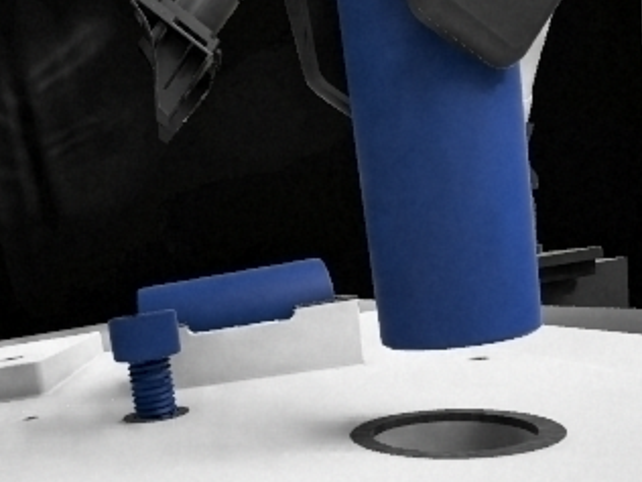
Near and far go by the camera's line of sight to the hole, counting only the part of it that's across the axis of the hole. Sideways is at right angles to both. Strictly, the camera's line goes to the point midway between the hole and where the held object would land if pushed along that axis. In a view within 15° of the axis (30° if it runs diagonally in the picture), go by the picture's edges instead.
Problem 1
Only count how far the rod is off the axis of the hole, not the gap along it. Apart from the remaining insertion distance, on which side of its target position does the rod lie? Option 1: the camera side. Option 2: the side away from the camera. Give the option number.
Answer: 2
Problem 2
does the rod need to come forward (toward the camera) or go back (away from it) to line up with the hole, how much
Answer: forward, 2 mm
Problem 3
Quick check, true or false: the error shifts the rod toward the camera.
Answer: False
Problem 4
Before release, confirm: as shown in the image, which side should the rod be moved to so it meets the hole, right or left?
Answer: Left
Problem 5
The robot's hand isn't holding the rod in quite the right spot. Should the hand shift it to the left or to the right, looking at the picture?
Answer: It should shift it to the left.
